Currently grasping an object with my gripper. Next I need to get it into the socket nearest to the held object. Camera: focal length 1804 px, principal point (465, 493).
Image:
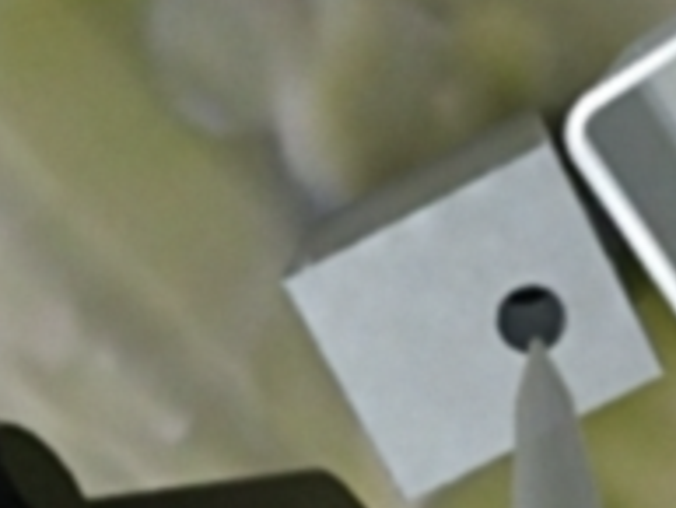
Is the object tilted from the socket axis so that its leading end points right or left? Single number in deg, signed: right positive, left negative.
0.7
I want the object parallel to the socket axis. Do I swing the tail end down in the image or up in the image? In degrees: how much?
Up, 0.6°
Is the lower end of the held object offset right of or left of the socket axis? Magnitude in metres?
Right, 0.001 m
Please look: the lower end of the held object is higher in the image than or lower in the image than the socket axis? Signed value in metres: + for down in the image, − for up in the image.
0.003
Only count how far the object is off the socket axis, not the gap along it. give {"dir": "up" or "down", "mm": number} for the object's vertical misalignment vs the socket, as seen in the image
{"dir": "down", "mm": 3}
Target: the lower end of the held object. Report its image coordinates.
(536, 344)
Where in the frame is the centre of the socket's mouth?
(531, 319)
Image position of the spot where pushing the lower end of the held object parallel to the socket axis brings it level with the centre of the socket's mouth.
(535, 335)
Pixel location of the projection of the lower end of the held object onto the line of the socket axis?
(532, 327)
